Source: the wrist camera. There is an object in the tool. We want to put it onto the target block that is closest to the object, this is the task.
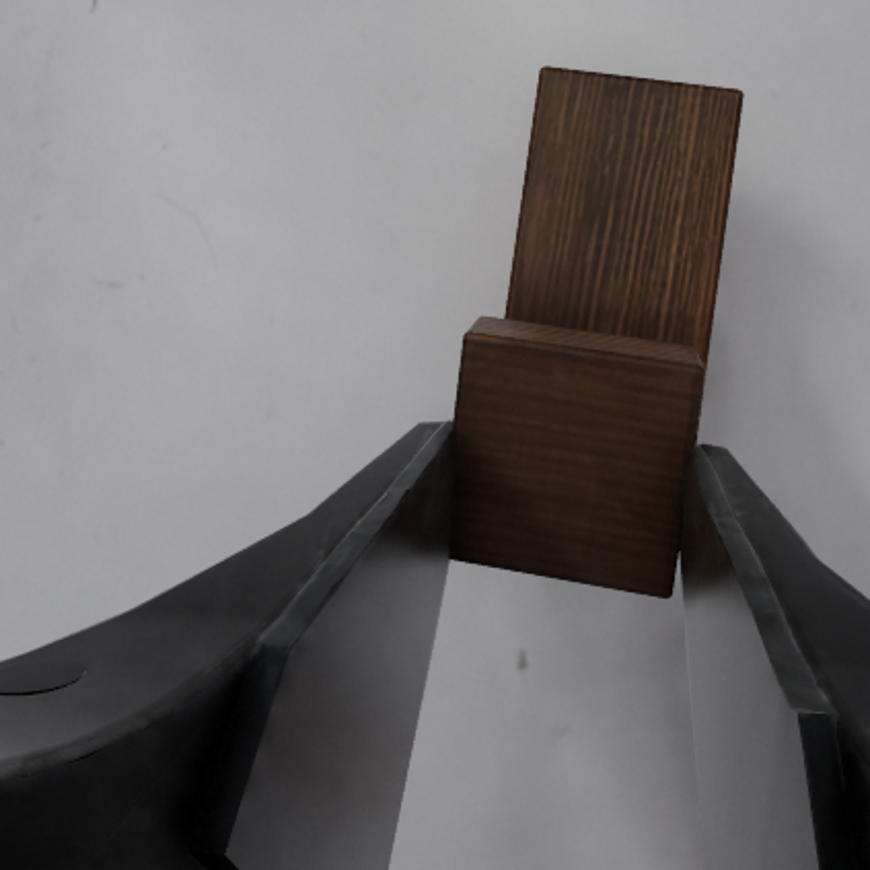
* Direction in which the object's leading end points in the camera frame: [0.16, -0.09, 0.98]
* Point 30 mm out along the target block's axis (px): (630, 275)
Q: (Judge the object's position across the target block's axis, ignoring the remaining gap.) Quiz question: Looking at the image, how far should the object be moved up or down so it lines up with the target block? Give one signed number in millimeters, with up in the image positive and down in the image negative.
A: +22 mm
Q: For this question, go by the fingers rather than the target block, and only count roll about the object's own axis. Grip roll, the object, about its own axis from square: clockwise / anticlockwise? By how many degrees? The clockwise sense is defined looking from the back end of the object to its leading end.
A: 5.6° clockwise
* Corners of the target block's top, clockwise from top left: (539, 63), (747, 87), (690, 503), (481, 469)
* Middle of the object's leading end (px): (571, 434)
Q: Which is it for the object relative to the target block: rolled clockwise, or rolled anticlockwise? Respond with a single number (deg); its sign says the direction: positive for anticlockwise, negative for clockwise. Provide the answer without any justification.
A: +0.5
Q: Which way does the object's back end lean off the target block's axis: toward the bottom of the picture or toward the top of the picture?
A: Down
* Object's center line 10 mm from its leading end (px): (568, 455)
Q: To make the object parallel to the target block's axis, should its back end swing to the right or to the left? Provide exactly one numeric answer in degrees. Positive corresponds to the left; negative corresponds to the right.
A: -3.6
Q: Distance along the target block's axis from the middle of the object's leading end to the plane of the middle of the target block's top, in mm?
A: Can't tell exactly from nearly end-on: about 1 to 17 mm. A look from the side would settle it.
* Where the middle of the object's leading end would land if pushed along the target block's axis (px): (570, 428)
